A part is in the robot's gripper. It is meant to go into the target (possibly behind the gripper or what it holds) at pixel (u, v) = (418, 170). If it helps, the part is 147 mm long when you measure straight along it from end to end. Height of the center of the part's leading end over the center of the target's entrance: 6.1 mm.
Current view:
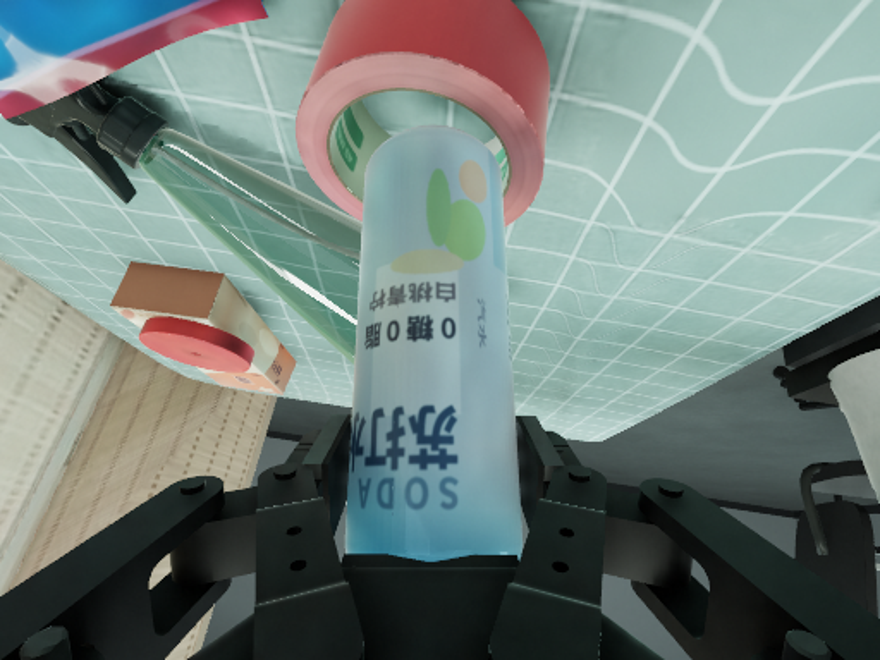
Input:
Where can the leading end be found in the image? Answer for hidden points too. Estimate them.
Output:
(433, 164)

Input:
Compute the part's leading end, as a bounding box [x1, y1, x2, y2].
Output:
[375, 122, 490, 197]

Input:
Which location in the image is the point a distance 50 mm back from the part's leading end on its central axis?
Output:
(433, 282)

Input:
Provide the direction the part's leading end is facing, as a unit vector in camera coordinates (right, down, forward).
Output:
[-0.01, -0.95, 0.32]

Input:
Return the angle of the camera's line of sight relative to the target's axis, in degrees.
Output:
48°

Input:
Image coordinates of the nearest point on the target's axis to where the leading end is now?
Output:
(416, 181)

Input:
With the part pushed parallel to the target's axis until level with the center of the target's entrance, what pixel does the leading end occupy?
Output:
(435, 152)

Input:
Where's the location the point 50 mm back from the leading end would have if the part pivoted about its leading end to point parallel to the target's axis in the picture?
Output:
(410, 274)

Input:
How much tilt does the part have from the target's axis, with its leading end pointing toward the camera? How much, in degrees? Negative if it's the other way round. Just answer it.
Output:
+4

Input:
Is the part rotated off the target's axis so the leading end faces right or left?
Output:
left

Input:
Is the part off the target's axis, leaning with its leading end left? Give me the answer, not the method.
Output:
yes

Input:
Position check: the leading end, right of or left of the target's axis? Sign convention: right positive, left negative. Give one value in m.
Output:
+0.005

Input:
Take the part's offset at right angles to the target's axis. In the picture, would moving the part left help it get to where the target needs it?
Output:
Yes

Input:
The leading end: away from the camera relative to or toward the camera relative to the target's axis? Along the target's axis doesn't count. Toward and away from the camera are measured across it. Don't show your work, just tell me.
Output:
toward

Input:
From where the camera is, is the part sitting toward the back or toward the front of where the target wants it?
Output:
front
